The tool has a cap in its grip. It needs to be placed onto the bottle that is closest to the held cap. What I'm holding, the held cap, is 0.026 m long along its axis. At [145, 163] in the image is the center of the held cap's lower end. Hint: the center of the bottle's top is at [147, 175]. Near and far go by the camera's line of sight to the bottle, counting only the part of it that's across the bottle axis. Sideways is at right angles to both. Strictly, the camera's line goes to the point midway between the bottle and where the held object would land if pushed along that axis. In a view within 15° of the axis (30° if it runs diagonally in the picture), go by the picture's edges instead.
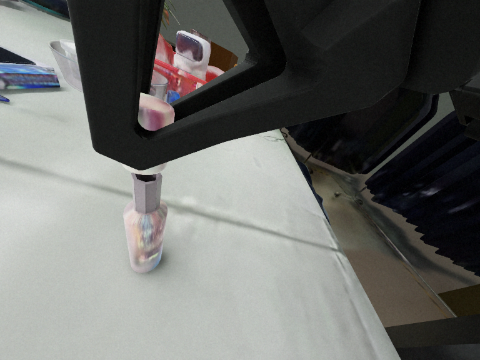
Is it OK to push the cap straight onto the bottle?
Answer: No. Shift the cap 0.001 m right and 0.003 m away from the camera. Then guide it straight on.
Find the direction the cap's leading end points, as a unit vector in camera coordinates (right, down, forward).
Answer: [-0.40, 0.73, 0.56]
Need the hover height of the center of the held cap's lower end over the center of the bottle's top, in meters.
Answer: 0.010 m
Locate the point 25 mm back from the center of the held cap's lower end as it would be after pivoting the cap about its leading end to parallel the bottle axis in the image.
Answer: [145, 103]
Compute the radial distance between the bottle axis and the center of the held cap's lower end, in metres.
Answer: 0.003 m
